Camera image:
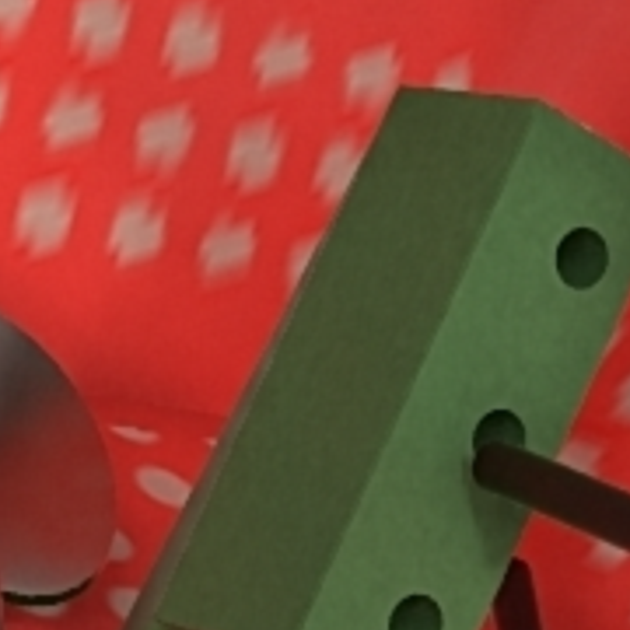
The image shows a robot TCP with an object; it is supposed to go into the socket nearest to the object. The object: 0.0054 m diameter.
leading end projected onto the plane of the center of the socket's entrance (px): (478, 461)
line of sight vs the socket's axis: 33°
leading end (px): (493, 465)
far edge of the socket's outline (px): (525, 446)

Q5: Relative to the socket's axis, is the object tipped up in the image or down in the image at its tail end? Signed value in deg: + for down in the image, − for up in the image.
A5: 6

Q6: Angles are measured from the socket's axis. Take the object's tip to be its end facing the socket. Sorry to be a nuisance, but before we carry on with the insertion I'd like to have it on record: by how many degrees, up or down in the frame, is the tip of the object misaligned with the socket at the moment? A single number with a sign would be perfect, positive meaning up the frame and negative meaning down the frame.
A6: +6°
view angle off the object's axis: 34°
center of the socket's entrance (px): (499, 440)
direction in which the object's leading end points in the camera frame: [-0.49, -0.19, 0.85]

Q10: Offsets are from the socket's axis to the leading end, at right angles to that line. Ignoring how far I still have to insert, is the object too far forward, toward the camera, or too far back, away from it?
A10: It's too far forward.

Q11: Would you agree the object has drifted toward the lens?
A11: Yes

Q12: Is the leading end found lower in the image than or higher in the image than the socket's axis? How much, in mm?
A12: 2.5 mm lower
